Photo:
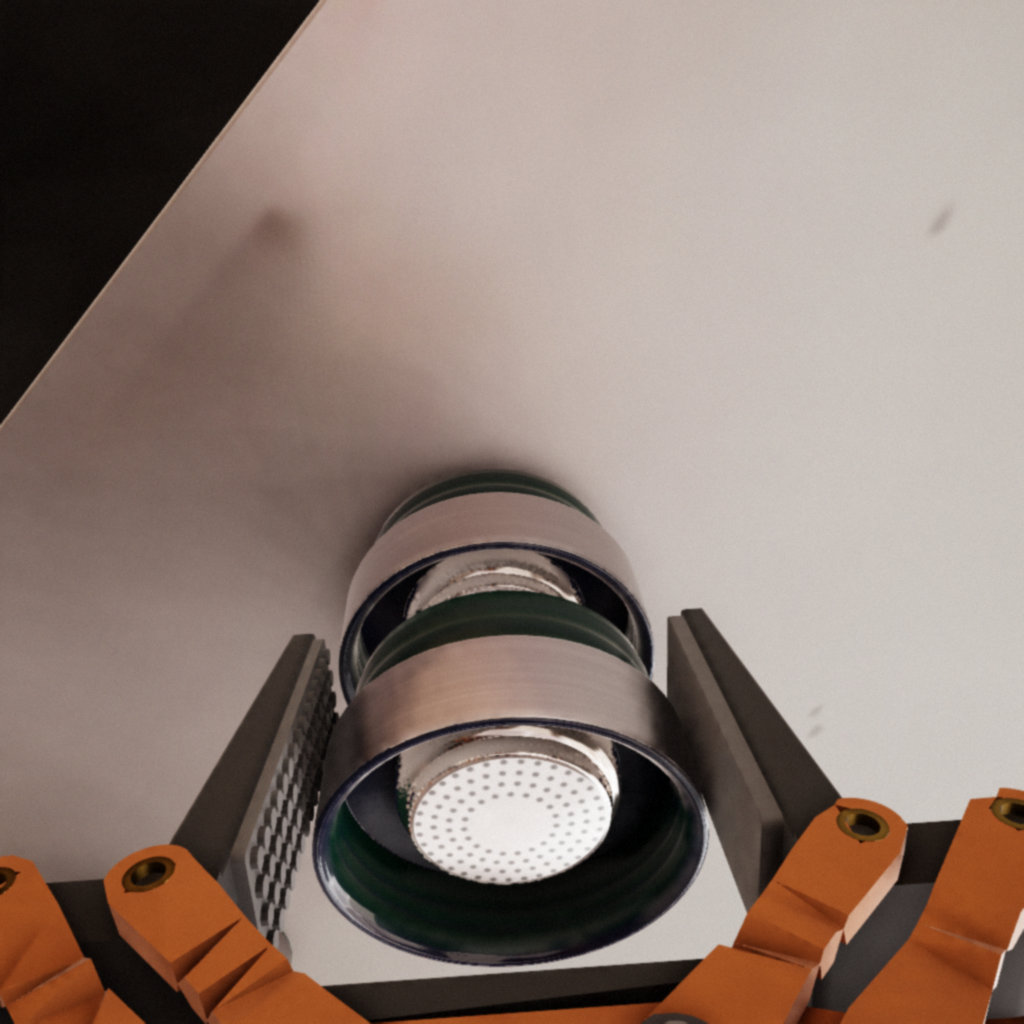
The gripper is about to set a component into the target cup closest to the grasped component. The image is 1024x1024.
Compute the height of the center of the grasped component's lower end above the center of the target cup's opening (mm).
8.4 mm

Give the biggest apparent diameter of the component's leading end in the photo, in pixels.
287 px

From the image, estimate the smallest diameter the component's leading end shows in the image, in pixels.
205 px

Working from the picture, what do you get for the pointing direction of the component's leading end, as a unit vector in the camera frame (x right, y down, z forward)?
[-0.05, -0.55, 0.83]

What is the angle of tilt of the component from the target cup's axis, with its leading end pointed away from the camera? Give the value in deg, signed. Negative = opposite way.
-1

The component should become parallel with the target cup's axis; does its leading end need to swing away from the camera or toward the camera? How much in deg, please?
Away, 1 degree

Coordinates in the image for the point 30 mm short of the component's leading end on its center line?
(510, 823)

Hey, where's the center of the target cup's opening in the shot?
(498, 673)

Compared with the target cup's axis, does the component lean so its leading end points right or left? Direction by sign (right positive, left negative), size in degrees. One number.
1

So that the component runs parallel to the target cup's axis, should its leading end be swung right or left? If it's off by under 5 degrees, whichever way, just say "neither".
neither

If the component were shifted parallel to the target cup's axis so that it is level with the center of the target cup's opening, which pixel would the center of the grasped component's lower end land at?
(501, 673)
